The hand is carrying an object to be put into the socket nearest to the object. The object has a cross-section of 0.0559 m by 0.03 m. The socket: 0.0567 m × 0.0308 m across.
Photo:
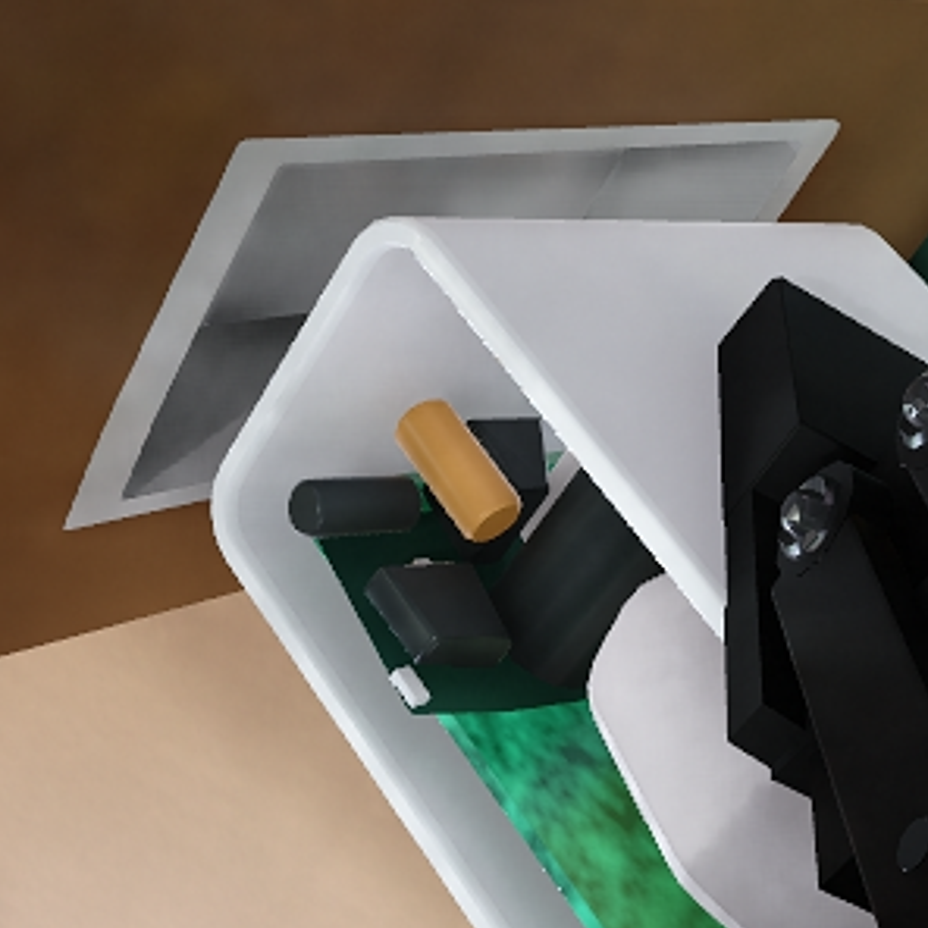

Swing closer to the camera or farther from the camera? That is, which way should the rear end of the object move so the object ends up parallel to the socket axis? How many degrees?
1° farther

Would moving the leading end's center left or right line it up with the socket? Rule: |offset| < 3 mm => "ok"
ok

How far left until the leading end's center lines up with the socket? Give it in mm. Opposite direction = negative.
2.0

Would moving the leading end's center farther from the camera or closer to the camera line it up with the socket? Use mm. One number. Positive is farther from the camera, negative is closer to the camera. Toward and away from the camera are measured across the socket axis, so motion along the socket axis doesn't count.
-2.5

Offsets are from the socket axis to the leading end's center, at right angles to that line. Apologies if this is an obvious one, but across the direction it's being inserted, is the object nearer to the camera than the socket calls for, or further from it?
further

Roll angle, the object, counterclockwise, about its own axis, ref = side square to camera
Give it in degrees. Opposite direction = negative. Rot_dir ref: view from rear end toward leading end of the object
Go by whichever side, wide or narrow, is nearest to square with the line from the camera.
32

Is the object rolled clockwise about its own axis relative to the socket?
Yes

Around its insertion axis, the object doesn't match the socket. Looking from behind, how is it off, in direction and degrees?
Clockwise by 4°
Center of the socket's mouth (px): [495, 302]
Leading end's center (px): [558, 339]
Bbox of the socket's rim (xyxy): [114, 139, 808, 502]
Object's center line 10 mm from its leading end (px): [633, 430]
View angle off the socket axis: 62°
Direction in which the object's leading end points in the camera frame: [-0.60, -0.71, 0.37]
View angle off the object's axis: 63°
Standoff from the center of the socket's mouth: 4.7 mm
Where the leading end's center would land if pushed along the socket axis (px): [524, 298]
